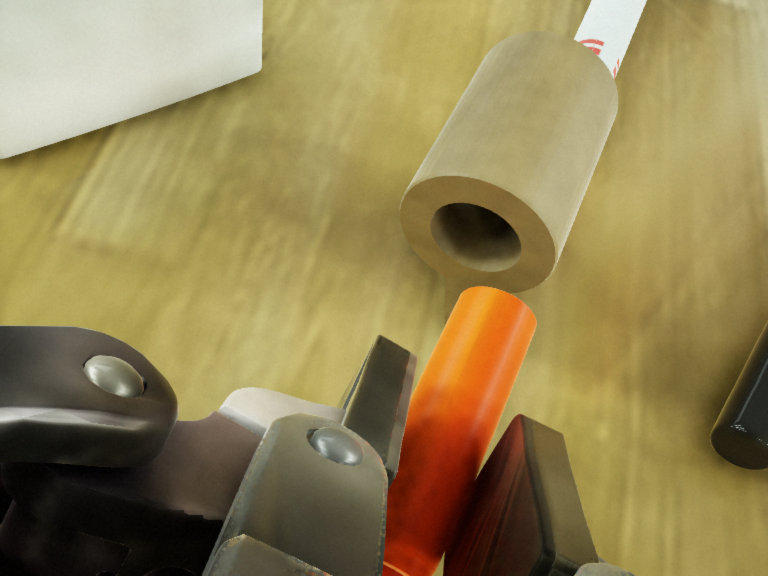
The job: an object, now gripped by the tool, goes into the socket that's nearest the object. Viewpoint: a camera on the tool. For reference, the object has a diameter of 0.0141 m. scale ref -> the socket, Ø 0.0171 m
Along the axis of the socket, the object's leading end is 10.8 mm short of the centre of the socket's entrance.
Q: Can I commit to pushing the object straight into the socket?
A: No. Swing the object's tail end 4° to the near side, pivoting on its leading end. Move the object 9 mm left and 2 mm to the near side. Then push it straight in.

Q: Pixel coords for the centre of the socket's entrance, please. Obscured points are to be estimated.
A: x=474, y=238

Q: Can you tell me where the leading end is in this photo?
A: x=497, y=311

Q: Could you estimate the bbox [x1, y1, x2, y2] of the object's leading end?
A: [459, 285, 536, 336]

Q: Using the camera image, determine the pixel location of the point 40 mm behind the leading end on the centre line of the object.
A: x=403, y=526

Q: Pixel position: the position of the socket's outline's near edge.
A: x=487, y=208

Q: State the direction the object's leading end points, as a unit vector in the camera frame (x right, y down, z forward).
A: [0.42, -0.77, 0.49]

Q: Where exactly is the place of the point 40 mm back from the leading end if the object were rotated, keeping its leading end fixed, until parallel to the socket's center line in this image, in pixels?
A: x=405, y=522

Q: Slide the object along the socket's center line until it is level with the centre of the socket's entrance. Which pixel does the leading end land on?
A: x=517, y=266
